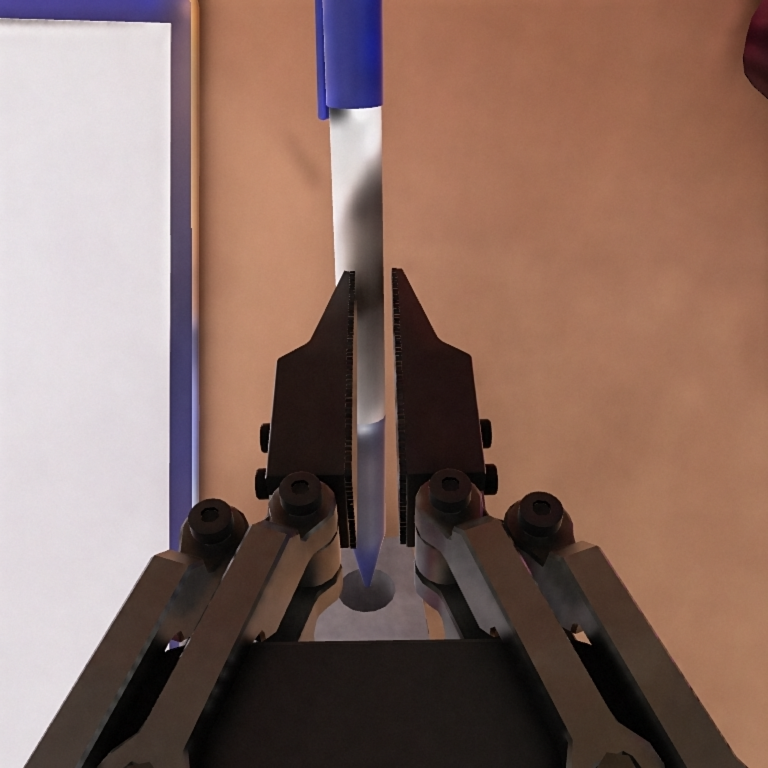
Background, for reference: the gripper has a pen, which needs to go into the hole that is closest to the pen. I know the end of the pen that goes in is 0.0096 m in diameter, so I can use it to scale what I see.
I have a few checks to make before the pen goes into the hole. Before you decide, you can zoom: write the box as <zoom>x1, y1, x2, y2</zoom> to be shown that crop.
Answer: <zoom>280, 470, 470, 660</zoom>
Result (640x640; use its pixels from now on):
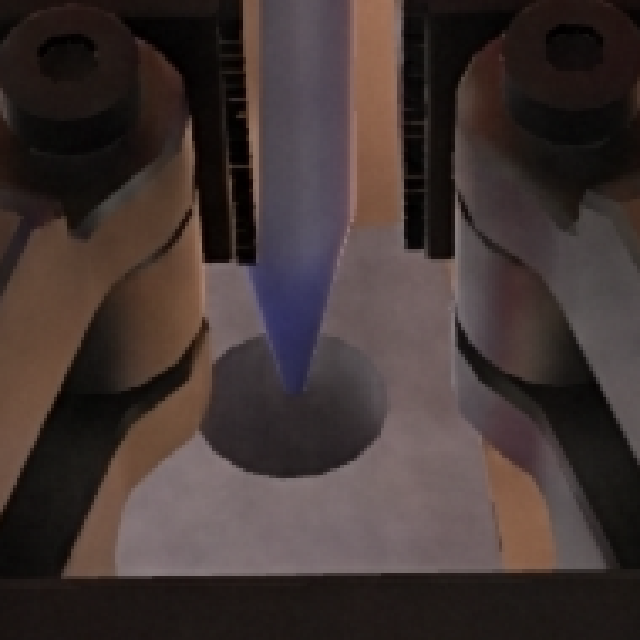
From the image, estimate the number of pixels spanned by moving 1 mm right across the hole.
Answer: 13.7
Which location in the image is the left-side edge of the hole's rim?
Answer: x=193, y=406
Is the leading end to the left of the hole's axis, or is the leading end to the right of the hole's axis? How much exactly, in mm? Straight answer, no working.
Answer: 0 mm
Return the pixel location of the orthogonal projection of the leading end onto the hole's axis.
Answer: x=291, y=388
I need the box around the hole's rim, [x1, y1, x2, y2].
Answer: [195, 331, 388, 478]
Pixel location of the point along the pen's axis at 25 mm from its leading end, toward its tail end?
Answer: x=287, y=98
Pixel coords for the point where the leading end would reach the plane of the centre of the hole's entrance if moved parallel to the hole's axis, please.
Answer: x=295, y=402
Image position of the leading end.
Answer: x=294, y=388
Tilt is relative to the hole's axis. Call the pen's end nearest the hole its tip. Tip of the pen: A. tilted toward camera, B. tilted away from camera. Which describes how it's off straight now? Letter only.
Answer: A
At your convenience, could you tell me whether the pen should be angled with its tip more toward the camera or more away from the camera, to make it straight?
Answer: Away
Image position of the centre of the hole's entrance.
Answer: x=291, y=402
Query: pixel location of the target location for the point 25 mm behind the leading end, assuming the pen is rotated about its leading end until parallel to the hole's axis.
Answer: x=285, y=135
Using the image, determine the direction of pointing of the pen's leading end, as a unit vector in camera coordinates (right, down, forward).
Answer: [0.01, 0.90, 0.44]
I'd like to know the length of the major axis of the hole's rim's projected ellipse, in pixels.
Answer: 194 px
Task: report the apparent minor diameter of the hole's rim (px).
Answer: 146 px
